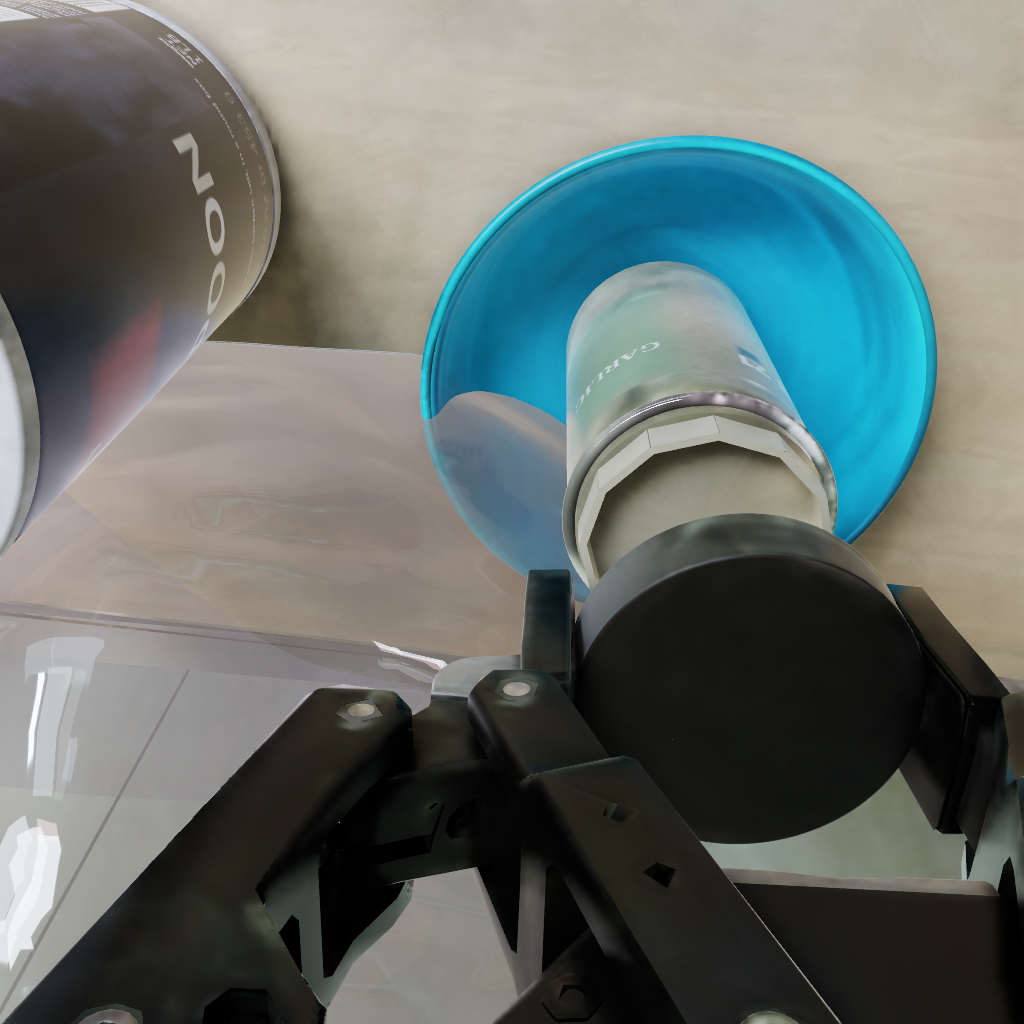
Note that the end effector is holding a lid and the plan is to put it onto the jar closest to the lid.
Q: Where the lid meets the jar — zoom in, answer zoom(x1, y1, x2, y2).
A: zoom(410, 260, 990, 840)
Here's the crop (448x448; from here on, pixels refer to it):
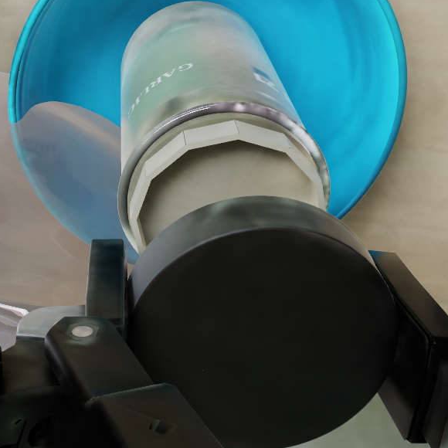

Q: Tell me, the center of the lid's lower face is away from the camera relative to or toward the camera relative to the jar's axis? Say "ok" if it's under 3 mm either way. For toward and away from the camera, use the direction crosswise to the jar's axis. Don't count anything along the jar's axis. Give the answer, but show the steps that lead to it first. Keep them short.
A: Leading end at (249,310), jar at (228,223)
Gap along the axis ≈ 27.2 mm
Pushed straight on, it lands at (231,237)
Its miss has a component of 14.7 px away from the camera
Scale that way ≈ 3.76 px/mm
Offset = 14.7 / 3.76 = 3.9 mm
Answer: away

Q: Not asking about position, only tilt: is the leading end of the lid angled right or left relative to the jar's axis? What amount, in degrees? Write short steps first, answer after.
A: Leading end at (249,310)
10 mm back along its center line: (258,340)
If it were straight, that would be at (257,343)
The difference has a component of 1.7 px right
At about 5.49 px/mm, that's 1.7 / 5.49 = 0.3 mm
Its back end leans asin(0.3 / 10) = 2° that way, so its leading end points left
Answer: 2° left

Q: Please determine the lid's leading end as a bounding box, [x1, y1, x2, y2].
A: [122, 195, 379, 411]

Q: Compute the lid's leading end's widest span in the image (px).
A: 258

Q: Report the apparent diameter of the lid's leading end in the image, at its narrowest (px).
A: 214

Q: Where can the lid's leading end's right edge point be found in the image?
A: (378,281)

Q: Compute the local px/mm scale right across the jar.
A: 4.5

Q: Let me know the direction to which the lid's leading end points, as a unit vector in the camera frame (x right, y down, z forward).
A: [0.03, -0.41, 0.91]

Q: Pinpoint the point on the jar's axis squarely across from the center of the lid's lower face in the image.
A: (245,294)
